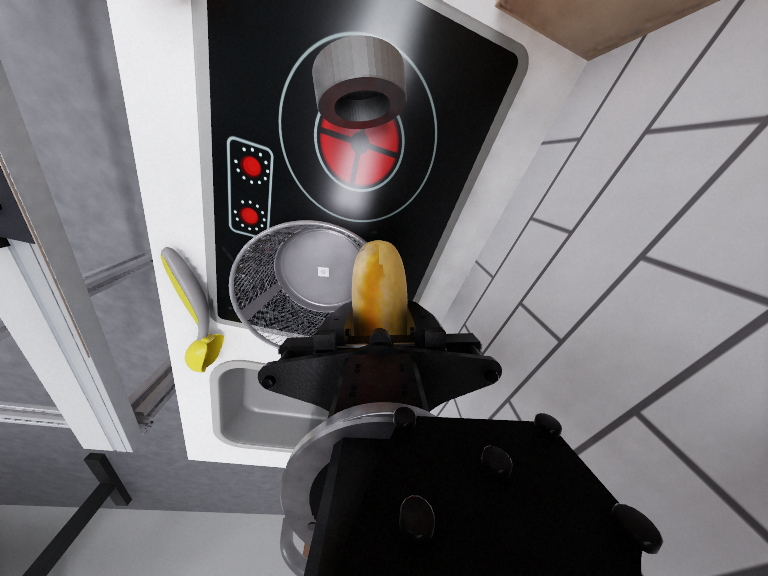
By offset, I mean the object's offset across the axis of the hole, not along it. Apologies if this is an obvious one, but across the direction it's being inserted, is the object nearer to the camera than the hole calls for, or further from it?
further

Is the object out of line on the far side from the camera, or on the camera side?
On the far side from the camera, 8 mm.

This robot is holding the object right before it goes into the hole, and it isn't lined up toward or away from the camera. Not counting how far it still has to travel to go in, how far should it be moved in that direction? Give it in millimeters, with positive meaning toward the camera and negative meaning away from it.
+8 mm

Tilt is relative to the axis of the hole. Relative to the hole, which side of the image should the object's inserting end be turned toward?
Left
